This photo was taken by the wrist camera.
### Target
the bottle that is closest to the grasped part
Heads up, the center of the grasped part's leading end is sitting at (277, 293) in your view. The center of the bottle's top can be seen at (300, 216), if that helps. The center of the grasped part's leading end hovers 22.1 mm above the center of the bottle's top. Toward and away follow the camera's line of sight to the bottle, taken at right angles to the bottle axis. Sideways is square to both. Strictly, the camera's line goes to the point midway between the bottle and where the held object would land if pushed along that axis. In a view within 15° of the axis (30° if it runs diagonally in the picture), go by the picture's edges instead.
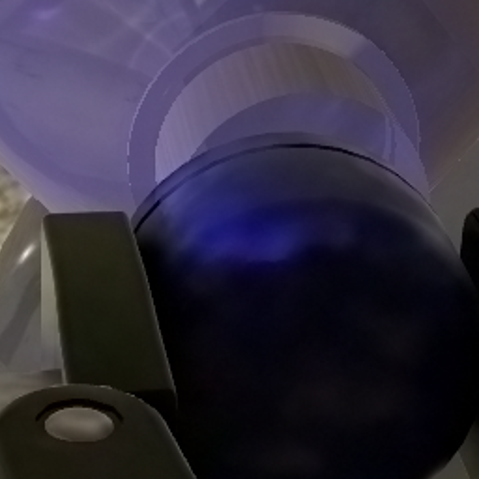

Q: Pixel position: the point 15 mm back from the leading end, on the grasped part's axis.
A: (305, 367)

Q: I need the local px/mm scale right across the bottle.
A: 10.1

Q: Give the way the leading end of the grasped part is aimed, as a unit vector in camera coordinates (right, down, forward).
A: [-0.02, -0.43, 0.90]

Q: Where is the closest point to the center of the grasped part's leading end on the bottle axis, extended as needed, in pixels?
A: (342, 311)

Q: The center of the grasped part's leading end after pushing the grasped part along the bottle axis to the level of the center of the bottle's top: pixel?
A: (241, 199)

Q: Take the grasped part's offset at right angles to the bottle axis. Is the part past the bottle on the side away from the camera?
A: No

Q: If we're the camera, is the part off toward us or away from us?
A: toward us

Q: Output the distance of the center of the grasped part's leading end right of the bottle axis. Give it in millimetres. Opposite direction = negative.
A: -5

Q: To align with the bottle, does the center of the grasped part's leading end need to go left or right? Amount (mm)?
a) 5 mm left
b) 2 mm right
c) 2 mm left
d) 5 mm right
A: d

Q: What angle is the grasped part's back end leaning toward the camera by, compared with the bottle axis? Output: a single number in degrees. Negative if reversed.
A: 1
